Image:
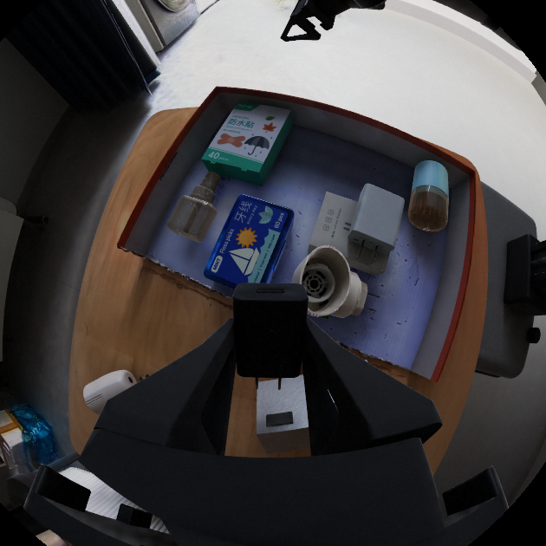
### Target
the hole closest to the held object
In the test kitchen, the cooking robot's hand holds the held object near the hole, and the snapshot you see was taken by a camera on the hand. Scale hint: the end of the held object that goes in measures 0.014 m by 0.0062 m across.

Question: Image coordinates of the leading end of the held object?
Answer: (268,386)

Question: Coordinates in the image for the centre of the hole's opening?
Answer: (279,419)

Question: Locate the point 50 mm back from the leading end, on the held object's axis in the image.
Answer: (270,309)

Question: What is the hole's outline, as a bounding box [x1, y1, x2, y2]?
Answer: [265, 411, 293, 427]

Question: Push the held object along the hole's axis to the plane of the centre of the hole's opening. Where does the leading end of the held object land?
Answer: (278,417)

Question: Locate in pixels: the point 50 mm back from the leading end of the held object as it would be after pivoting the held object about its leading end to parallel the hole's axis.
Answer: (245,317)

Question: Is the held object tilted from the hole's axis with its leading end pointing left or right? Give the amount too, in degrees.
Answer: left, 14°

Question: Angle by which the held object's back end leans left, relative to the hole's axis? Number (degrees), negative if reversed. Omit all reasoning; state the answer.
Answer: -14

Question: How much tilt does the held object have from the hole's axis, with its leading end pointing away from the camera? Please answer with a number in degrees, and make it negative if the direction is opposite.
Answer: -3

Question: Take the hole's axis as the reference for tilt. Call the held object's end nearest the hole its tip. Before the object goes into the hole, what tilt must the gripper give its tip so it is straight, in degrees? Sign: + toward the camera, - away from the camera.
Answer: -3°

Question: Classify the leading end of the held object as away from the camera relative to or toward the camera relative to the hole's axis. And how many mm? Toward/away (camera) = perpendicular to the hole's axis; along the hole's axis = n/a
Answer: away, 1.7 mm
